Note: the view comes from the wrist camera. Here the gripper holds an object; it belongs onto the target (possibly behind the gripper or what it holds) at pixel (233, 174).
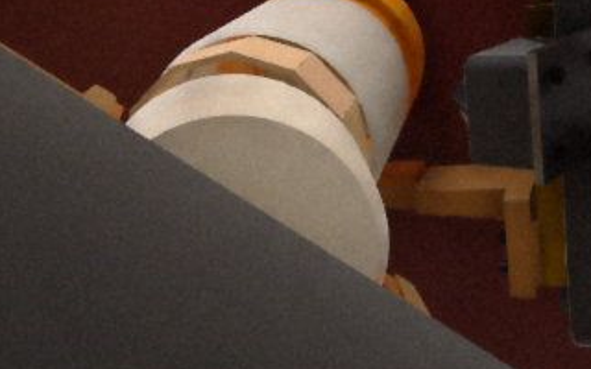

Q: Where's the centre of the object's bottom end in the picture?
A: [232, 211]
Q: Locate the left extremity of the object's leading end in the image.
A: [95, 208]
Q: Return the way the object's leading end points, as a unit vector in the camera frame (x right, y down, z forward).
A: [0.06, -0.33, 0.94]
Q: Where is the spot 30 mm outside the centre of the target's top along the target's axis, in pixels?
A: [186, 225]
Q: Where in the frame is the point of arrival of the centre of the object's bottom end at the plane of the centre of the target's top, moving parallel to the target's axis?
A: [247, 193]
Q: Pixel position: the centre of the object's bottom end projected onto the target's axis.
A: [217, 191]
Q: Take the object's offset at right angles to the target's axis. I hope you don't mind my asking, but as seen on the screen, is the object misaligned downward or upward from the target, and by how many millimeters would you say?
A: Downward, 3.6 mm
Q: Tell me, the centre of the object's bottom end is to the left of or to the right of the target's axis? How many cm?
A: 0.29 cm right
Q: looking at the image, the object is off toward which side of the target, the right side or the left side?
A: the right side
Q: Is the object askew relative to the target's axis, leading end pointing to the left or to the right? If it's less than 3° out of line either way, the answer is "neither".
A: left
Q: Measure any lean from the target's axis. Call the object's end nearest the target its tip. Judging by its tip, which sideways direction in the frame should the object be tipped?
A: Right
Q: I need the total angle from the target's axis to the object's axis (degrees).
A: 15
